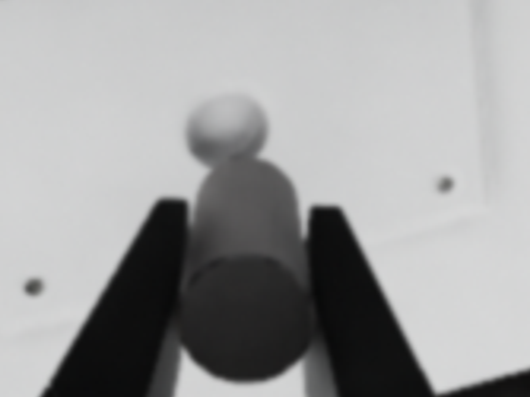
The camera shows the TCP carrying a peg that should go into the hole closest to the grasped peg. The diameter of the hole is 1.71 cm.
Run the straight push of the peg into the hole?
Not yet. Tilt the peg's back end 14 degrees to the right and 5 degrees toward the bottom of the picture, pivoting on its leading end. Shift the peg 9.7 mm to the right and 4.6 mm toward the bottom of the picture. Then guide it straight in.
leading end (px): (246, 206)
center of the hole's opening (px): (227, 129)
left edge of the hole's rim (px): (185, 132)
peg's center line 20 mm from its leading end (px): (246, 244)
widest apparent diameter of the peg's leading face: 103 px
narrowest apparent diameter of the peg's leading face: 99 px
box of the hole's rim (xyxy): [185, 88, 268, 170]
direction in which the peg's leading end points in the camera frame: [0.01, -0.27, 0.96]
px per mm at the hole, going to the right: 4.8
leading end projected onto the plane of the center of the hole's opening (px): (180, 111)
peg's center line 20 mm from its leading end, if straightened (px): (281, 255)
